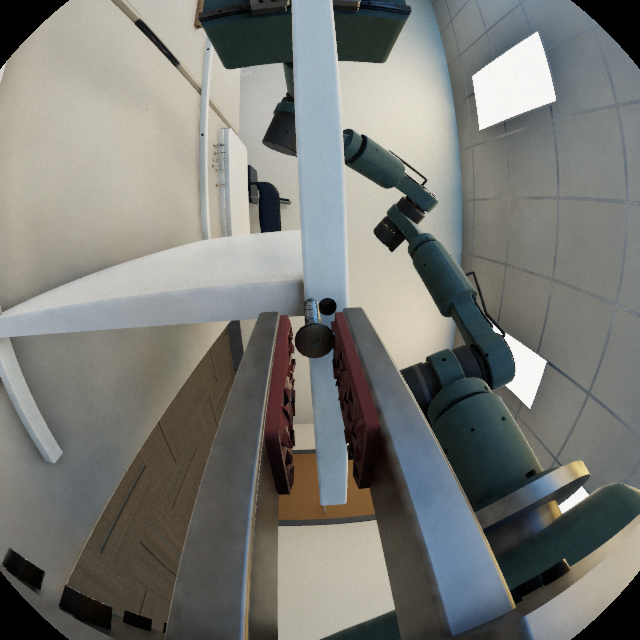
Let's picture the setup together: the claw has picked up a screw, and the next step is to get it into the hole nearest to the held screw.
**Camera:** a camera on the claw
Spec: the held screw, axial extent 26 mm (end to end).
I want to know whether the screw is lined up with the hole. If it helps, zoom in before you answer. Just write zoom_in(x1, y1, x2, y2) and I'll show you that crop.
zoom_in(260, 260, 360, 360)
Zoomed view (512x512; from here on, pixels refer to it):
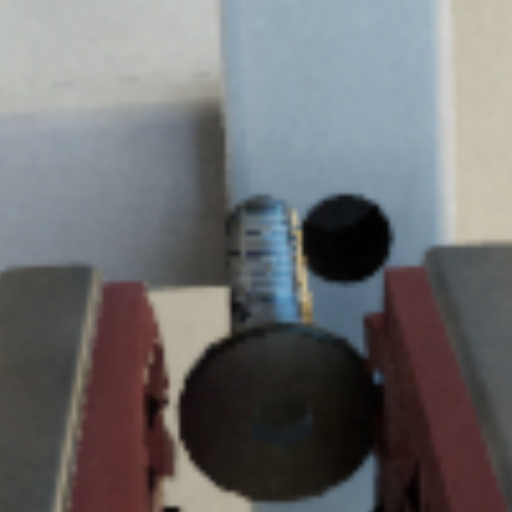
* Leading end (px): [261, 226]
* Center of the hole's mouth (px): [345, 239]
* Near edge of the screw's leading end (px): [256, 192]
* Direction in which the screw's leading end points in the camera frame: [-0.06, -0.42, 0.90]
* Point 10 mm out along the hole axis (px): [356, 290]
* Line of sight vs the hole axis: 18.3°
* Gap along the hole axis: 1.6 mm
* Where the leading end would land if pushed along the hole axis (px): [261, 219]
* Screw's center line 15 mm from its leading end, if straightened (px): [265, 306]

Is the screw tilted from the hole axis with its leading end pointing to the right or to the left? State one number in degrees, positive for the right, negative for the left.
-0.7

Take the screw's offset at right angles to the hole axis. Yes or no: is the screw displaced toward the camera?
Yes

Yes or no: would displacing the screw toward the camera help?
No

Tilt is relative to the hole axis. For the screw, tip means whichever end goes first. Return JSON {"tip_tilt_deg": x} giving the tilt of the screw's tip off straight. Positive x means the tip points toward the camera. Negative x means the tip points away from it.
{"tip_tilt_deg": 4.7}

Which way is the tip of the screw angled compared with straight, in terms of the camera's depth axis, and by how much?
Toward the camera, 4.7°
